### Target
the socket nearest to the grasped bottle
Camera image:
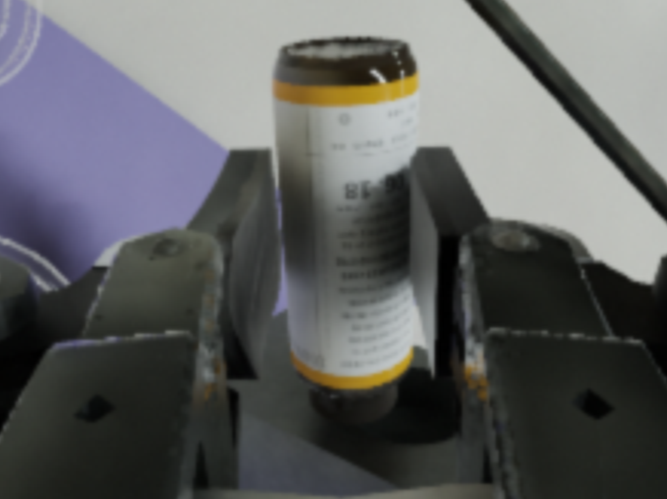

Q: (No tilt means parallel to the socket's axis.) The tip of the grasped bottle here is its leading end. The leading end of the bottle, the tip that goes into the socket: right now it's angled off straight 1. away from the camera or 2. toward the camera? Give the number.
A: 1
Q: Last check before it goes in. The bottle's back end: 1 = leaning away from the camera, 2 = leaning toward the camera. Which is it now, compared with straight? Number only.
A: 2
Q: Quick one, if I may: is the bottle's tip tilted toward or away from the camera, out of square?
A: Away
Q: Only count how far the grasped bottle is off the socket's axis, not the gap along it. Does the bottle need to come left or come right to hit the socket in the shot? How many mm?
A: Right, 11.9 mm
